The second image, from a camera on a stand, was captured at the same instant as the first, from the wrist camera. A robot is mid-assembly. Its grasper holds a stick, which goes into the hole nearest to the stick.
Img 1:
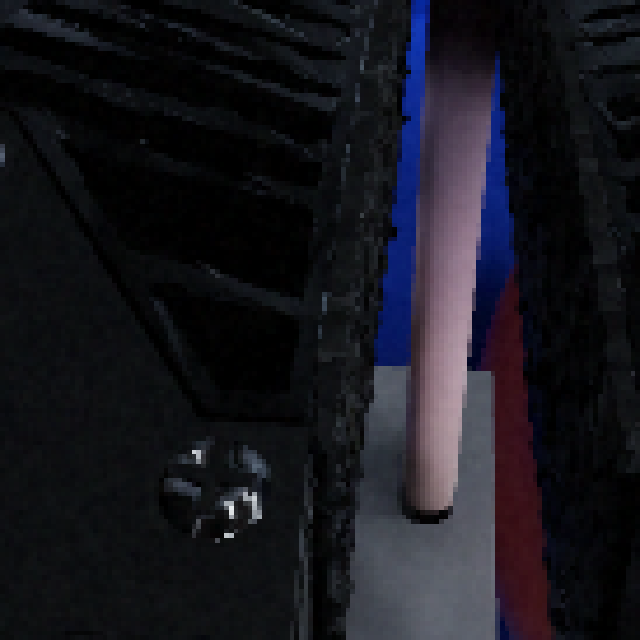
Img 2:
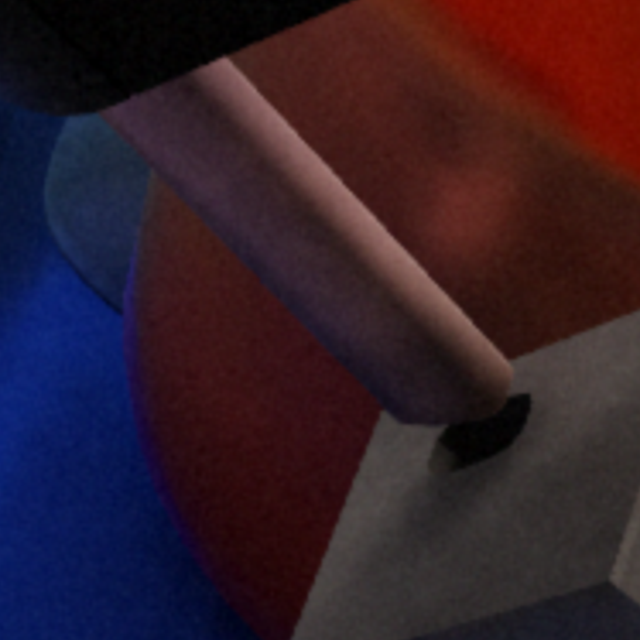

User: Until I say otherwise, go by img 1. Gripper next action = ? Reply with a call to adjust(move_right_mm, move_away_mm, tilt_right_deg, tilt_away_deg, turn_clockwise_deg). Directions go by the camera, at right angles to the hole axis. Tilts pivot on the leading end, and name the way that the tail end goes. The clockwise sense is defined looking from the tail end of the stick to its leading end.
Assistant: adjust(-0.4, 1.6, -1, 12, 0)
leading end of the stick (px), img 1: (429, 469)
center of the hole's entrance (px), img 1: (425, 478)
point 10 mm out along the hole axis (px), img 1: (427, 413)
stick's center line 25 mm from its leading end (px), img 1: (439, 334)
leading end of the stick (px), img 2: (465, 405)
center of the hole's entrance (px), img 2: (478, 434)
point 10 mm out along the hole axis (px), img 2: (390, 368)
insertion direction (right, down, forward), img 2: [0.75, 0.55, 0.36]
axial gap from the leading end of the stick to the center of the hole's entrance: 3.1 mm
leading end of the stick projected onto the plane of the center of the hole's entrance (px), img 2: (492, 426)
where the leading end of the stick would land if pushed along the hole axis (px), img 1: (428, 489)

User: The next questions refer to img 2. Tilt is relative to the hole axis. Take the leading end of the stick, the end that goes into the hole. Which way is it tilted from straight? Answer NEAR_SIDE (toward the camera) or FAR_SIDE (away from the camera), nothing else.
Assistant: FAR_SIDE

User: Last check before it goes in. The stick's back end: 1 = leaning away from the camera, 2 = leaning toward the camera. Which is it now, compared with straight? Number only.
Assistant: 2
